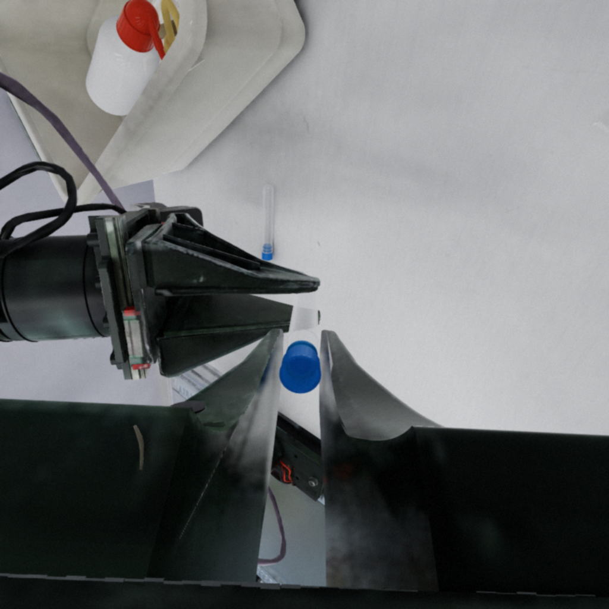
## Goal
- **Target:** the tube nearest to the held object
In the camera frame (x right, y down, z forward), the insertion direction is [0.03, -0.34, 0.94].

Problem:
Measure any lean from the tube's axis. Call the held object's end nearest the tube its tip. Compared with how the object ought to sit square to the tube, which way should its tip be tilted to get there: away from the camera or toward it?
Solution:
Toward it

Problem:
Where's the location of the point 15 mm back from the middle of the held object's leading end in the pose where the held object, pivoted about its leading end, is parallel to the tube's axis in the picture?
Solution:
(300, 375)

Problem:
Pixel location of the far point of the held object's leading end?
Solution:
(300, 368)

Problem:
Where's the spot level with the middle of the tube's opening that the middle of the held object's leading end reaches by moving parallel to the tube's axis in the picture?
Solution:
(303, 337)

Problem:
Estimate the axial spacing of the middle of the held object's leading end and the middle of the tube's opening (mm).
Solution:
13.4 mm

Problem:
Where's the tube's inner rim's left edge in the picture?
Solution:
(287, 342)

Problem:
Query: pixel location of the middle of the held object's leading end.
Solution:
(301, 353)

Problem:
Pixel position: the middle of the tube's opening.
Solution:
(302, 343)

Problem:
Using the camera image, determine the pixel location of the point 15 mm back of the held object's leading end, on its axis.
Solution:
(300, 372)

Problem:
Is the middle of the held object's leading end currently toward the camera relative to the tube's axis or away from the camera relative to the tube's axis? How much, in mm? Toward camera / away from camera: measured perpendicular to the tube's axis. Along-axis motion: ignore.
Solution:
Toward, 2.6 mm

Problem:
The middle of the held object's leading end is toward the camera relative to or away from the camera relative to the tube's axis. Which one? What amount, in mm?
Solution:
Toward, 2.6 mm

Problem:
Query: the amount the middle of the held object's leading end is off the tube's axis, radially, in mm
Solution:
2.6 mm
